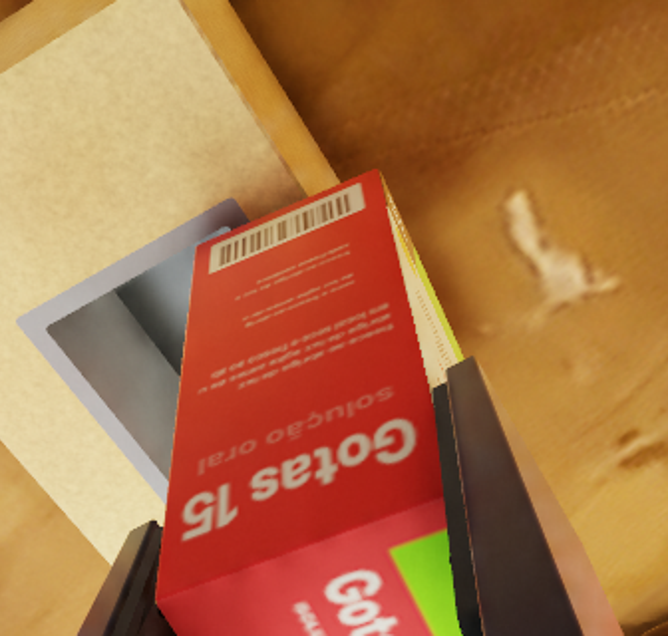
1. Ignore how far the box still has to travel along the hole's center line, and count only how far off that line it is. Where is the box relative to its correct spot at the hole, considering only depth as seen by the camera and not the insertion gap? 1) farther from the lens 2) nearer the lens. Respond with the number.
2
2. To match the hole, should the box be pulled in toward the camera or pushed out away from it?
Pushed out
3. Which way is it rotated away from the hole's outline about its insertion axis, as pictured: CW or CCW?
CW
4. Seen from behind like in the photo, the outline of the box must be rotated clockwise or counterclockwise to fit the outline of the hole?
counterclockwise
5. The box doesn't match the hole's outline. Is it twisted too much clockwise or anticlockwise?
clockwise
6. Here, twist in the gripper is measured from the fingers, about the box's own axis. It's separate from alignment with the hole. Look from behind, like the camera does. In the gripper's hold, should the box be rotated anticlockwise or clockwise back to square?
It should be rotated anticlockwise by 6 degrees.
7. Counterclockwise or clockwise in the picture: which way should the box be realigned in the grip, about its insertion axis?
counterclockwise
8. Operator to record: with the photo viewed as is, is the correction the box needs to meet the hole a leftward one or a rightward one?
Leftward
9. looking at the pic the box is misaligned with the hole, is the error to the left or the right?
to the right
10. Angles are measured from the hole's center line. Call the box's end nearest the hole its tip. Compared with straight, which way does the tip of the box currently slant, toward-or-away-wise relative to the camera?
Away from the camera
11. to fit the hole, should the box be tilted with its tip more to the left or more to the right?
left
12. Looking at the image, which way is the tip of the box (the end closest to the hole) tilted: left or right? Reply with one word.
right
